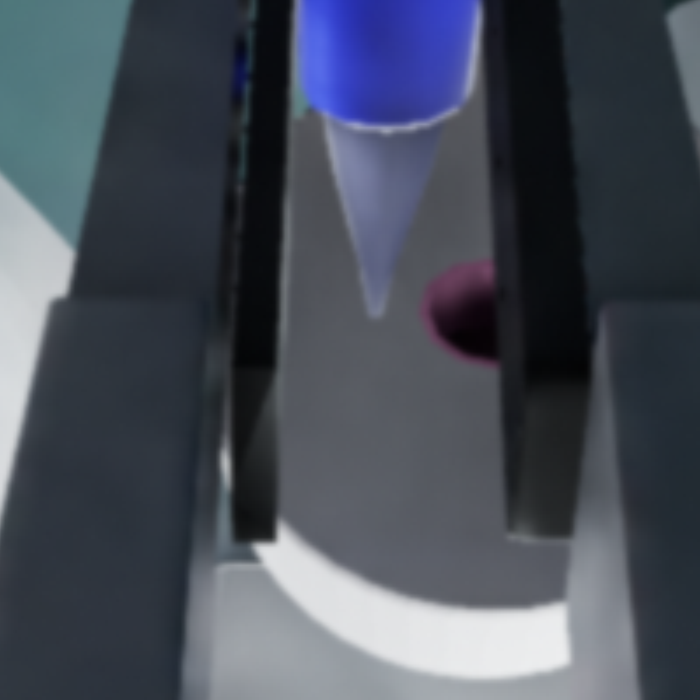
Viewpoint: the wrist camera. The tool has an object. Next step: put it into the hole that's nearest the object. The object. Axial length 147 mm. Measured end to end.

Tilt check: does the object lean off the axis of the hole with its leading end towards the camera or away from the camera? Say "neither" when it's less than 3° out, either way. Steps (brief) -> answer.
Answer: Leading end at (375, 315)
30 mm back along its center line: (388, 48)
If it were straight, that would be at (371, 156)
The difference has a component of 114.6 px away from the camera
At about 15.21 px/mm, that's 114.6 / 15.21 = 7.5 mm
Its rear end leans asin(7.5 / 30) = 14° that way, so its leading end points towards the camera
=> Towards
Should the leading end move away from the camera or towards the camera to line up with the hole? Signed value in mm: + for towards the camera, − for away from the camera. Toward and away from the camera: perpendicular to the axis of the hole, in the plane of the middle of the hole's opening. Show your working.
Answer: Leading end at (375, 315), hole at (495, 313)
Gap along the axis ≈ 20.9 mm
Pushed straight in, it lands at (376, 400)
Its miss has a component of 91.9 px towards the camera
Scale that way ≈ 12.32 px/mm
Offset = 91.9 / 12.32 = 7.5 mm
=> -7.5
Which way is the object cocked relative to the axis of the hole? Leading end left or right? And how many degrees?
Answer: Left, 1°
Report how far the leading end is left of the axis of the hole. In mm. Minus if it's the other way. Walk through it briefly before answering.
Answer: Leading end at (375, 315), hole at (495, 313)
Gap along the axis ≈ 20.9 mm
Pushed straight in, it lands at (376, 400)
Its miss has a component of 113.8 px left
Scale that way ≈ 12.65 px/mm
Offset = 113.8 / 12.65 = 9.0 mm
=> 9.0
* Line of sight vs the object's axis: 33°
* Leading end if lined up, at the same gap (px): (506, 221)
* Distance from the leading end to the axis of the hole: 11.7 mm
